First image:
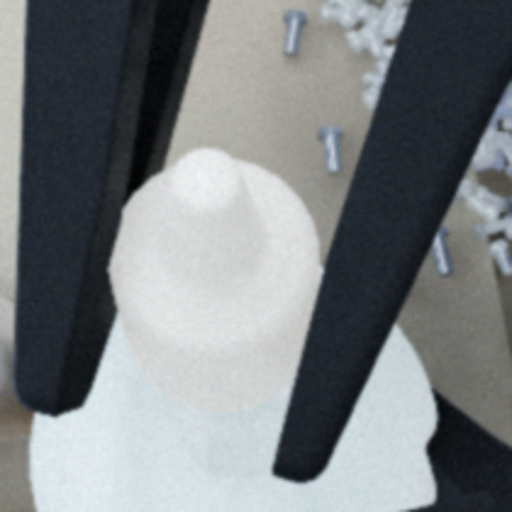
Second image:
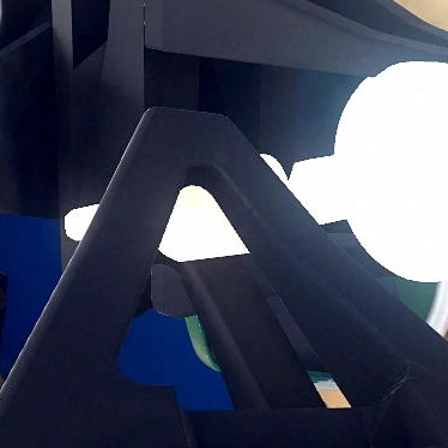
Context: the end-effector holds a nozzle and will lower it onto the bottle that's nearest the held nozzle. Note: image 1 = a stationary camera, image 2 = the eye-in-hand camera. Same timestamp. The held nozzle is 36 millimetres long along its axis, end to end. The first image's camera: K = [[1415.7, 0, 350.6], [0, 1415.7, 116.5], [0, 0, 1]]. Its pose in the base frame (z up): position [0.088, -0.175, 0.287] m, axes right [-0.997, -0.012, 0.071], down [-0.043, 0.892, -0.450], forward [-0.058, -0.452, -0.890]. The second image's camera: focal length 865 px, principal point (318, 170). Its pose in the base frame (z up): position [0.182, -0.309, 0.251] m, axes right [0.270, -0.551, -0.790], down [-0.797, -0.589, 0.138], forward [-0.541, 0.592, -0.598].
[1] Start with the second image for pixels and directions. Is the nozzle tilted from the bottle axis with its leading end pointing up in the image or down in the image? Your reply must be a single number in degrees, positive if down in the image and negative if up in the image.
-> 4
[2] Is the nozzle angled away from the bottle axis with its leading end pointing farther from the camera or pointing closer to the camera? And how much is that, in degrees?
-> closer, 4°
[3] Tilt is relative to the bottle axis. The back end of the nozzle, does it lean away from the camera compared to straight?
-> Yes
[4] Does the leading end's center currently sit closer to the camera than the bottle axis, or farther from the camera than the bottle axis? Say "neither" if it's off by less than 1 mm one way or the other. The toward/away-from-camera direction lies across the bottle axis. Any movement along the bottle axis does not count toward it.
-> closer
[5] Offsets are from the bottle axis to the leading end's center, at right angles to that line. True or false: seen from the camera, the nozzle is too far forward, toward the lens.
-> True
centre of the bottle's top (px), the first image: (237, 372)
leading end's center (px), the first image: (221, 316)
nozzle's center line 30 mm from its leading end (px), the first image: (218, 216)
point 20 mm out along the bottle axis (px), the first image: (237, 301)
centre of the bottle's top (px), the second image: (307, 193)
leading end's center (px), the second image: (268, 202)
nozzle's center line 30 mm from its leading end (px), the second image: (104, 221)
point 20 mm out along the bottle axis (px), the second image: (216, 211)
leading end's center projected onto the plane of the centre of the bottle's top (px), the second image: (315, 192)
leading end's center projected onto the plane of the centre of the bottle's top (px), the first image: (222, 352)
